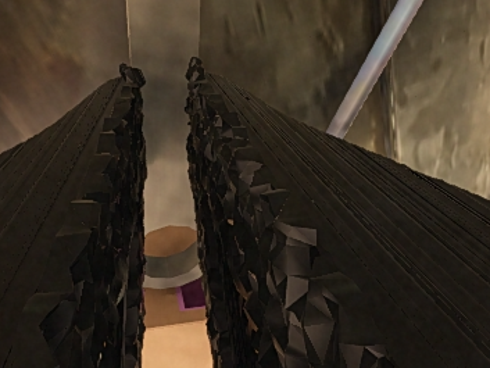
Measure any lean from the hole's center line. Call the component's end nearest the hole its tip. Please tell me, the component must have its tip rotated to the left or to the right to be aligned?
To the left.
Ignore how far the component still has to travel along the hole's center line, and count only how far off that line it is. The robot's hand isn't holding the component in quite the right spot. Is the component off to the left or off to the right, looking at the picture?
It's off to the left.
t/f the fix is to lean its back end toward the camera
true
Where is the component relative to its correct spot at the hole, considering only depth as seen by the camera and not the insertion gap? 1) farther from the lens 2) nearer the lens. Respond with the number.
2
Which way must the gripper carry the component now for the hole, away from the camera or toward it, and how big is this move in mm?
Away from the camera, 2.6 mm.
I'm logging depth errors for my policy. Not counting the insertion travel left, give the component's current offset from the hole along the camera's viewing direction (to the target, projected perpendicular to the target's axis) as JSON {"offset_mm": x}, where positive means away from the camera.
{"offset_mm": -2.6}
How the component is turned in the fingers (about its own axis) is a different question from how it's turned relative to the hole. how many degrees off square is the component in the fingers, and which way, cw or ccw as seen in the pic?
6° ccw
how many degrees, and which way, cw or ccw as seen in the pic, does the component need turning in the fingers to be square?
6° cw
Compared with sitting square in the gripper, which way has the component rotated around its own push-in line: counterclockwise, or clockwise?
It has rotated counterclockwise, by 6 degrees.
